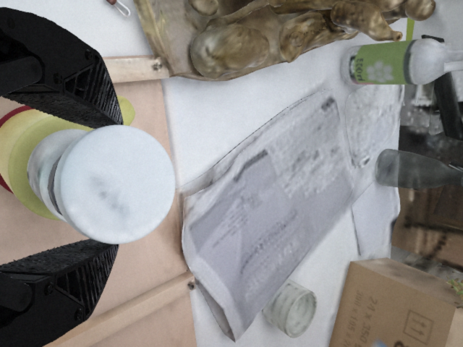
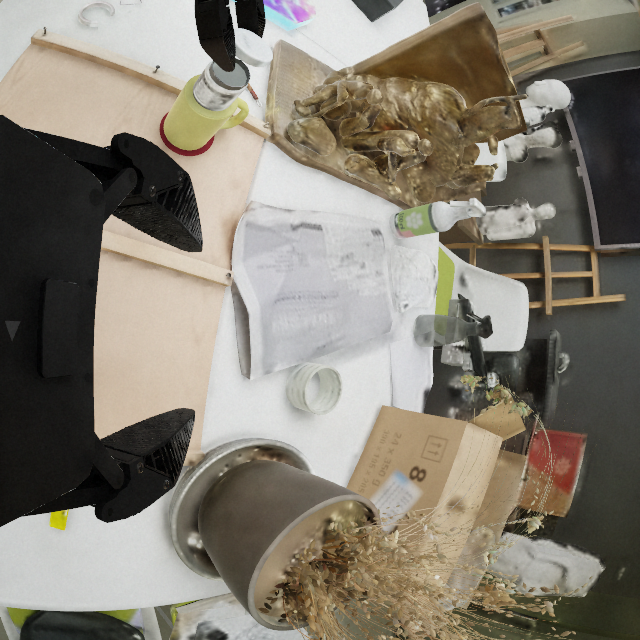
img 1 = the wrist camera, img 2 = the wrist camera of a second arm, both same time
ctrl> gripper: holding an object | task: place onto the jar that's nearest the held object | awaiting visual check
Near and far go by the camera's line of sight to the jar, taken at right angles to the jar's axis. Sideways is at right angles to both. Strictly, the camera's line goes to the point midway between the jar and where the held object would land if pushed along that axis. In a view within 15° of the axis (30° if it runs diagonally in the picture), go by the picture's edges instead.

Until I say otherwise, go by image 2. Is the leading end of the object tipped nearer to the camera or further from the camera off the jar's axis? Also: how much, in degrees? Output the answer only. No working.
nearer, 12°

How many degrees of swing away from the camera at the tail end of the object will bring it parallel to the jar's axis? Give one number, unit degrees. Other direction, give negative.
-12

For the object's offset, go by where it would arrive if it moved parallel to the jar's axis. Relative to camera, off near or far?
Far
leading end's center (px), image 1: (116, 184)
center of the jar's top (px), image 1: (99, 185)
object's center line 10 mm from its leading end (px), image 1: (124, 184)
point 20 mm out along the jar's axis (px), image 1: (111, 193)
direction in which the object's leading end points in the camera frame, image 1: [-0.67, 0.01, 0.74]
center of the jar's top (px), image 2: (231, 70)
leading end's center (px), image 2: (247, 50)
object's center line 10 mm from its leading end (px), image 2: (252, 44)
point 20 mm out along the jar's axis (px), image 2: (239, 61)
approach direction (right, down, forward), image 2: [-0.66, 0.00, 0.75]
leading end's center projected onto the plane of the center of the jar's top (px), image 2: (233, 66)
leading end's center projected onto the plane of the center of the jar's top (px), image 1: (94, 171)
